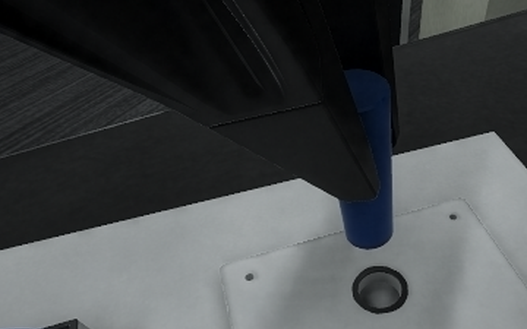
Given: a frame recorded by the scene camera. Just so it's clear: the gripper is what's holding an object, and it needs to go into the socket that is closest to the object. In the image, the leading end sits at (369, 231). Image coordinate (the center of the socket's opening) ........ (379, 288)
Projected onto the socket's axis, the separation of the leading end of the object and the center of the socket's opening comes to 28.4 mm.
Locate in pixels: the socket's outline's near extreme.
(379, 308)
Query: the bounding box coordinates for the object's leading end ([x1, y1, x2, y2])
[345, 212, 393, 250]
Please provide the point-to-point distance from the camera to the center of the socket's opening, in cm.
14.8 cm
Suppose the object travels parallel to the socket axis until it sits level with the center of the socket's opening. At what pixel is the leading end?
(369, 277)
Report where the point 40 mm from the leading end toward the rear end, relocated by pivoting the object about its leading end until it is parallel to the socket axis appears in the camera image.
(369, 124)
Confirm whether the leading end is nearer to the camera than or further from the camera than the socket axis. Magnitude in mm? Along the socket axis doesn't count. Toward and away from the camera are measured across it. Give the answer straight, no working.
Further, 5.0 mm
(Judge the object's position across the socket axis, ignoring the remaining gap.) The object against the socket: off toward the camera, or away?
away
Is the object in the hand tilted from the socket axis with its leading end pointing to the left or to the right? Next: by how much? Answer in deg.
Right, 4°
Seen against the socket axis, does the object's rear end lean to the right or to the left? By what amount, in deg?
Left, 4°
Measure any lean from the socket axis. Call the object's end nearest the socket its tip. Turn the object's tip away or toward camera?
toward
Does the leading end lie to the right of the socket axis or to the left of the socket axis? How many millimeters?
Left, 4.2 mm
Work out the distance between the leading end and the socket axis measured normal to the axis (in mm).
6.5 mm
